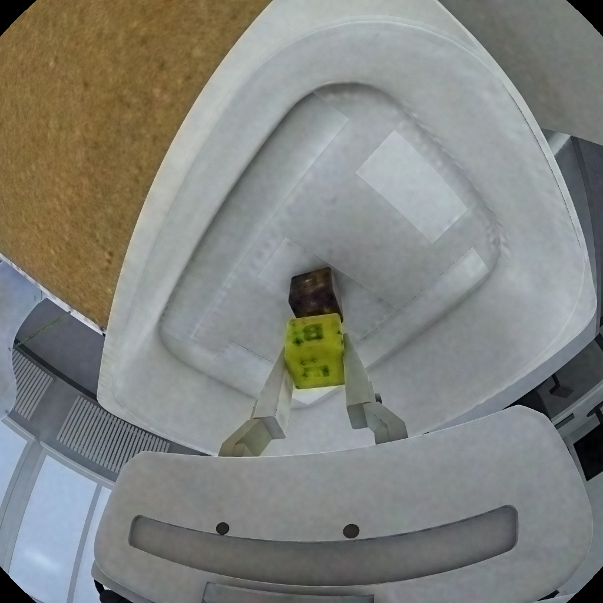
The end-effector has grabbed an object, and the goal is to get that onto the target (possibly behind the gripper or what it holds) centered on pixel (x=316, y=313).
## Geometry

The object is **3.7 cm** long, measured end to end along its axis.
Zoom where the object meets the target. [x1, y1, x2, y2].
[270, 280, 410, 420]
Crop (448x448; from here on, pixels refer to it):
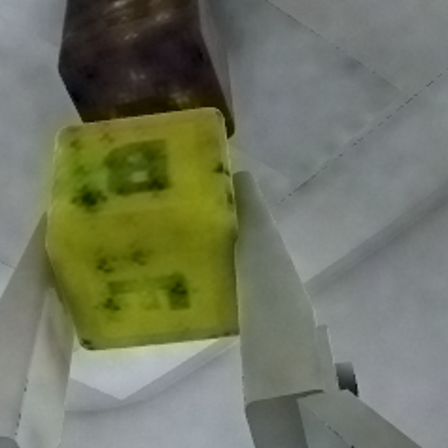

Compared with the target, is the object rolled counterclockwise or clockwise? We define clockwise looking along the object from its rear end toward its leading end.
clockwise

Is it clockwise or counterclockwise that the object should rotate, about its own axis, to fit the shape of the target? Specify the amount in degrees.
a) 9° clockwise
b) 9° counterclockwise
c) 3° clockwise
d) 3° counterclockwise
b

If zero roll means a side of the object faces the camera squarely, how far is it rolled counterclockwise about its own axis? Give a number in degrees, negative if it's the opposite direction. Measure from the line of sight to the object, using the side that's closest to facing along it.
8

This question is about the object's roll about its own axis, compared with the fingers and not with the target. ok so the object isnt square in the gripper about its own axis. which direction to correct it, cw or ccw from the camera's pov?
ccw

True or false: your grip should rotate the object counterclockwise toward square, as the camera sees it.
True
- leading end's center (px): (149,172)
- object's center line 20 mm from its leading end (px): (151,236)
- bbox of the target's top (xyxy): [56, 33, 235, 171]
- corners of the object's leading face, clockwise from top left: (55,122), (220,101), (235,216), (87,234)

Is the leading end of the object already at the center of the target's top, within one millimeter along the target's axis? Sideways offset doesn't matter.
no
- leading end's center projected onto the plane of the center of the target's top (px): (149,107)
